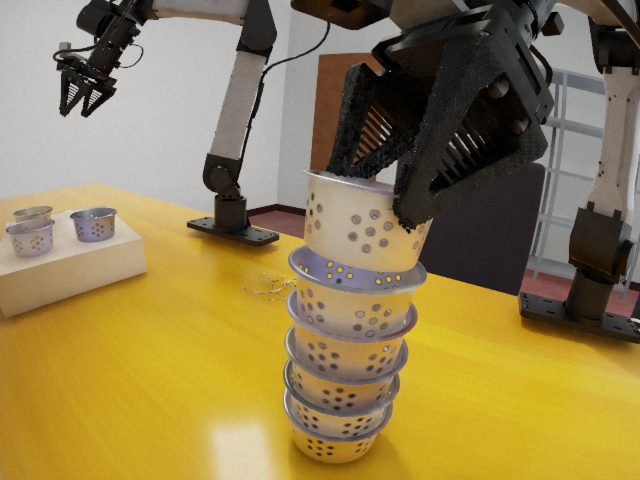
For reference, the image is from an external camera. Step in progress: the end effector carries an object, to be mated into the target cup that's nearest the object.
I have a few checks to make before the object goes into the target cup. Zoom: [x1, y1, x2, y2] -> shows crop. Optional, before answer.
[220, 130, 460, 370]
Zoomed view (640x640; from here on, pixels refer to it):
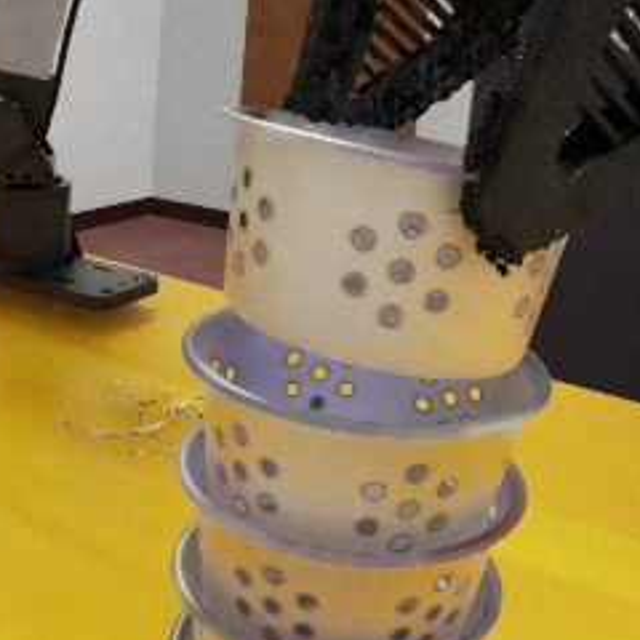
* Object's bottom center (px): (372, 326)
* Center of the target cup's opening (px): (369, 350)
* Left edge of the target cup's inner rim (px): (201, 329)
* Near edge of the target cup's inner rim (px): (360, 420)
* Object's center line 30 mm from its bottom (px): (405, 176)
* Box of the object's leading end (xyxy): [224, 280, 518, 384]
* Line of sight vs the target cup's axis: 70°
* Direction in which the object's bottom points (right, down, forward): [-0.19, 0.95, 0.25]
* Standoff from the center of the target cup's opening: 5.5 mm
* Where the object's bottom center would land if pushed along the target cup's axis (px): (369, 352)
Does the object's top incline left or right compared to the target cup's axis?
Right
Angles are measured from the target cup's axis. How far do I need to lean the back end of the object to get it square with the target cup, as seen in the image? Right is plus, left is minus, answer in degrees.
-6°
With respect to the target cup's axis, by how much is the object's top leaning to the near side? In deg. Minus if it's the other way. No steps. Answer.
-3
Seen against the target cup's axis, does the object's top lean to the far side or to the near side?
Far side
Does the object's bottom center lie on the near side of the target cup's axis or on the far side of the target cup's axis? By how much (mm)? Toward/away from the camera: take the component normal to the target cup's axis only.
Near side, 1.0 mm
